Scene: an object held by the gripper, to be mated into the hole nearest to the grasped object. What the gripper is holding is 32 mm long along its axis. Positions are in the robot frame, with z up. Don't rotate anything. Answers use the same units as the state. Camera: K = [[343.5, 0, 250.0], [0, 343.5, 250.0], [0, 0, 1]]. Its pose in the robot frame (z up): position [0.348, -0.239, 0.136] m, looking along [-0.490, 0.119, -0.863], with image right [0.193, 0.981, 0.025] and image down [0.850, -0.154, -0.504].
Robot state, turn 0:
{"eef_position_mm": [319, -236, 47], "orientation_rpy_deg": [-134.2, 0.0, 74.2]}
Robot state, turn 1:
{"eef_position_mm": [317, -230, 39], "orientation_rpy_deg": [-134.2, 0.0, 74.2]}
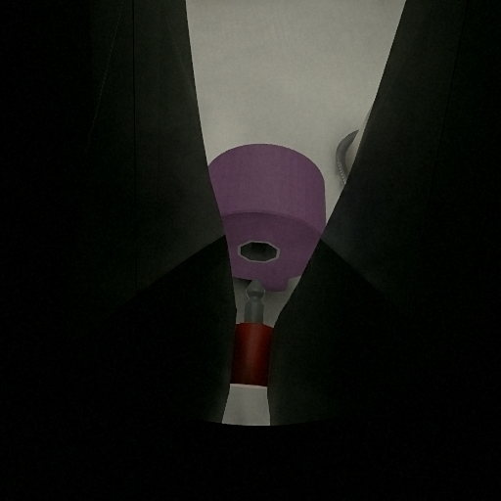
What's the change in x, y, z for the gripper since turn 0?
[-2, 6, -8]

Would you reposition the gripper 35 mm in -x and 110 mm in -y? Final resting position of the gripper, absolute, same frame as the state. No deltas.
[282, -340, 39]

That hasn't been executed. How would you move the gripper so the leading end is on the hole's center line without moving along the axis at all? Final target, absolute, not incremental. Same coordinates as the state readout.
[317, -230, 35]

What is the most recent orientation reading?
[-134.2, 0.0, 74.2]
